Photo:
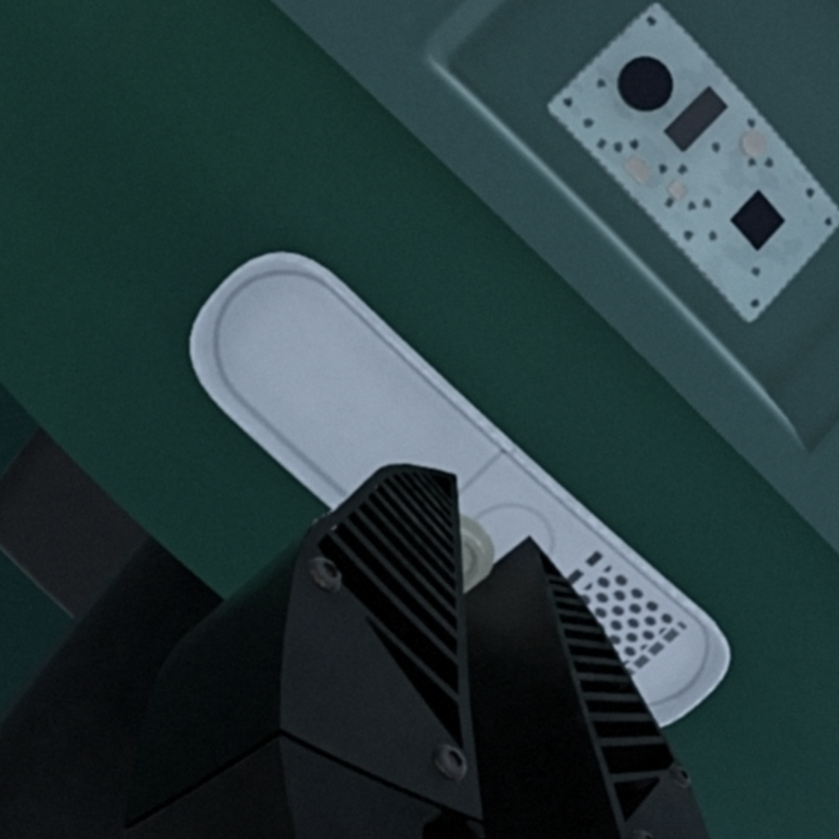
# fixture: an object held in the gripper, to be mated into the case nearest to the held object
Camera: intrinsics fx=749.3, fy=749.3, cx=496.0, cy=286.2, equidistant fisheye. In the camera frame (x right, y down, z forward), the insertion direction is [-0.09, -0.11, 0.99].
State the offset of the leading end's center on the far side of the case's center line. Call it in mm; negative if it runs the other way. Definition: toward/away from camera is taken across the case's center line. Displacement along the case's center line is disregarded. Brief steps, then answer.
Leading end at (438, 554), case at (484, 533)
Gap along the axis ≈ 35.8 mm
Pushed straight in, it lands at (435, 478)
Its miss has a component of 60.4 px nearer to the camera
Scale that way ≈ 4.29 px/mm
Offset = 60.4 / 4.29 = 14.1 mm
Final answer: -14.1
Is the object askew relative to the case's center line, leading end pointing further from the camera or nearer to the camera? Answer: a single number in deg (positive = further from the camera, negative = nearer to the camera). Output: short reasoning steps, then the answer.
Leading end at (438, 554)
10 mm back along its center line: (441, 594)
If it were straight, that would be at (439, 583)
The difference has a component of 12.9 px further from the camera
At about 5.59 px/mm, that's 12.9 / 5.59 = 2.3 mm
Its rear end leans asin(2.3 / 10) = 13° that way, so its leading end points nearer to the camera
Final answer: -13
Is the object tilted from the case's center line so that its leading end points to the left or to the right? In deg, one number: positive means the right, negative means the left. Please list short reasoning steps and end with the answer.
Leading end at (438, 554)
10 mm back along its center line: (441, 594)
If it were straight, that would be at (439, 583)
The difference has a component of 0.9 px to the right
At about 6.55 px/mm, that's 0.9 / 6.55 = 0.1 mm
Its rear end leans asin(0.1 / 10) = 1° that way, so its leading end points to the left
Final answer: -1
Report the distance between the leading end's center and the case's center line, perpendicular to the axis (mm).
16.7
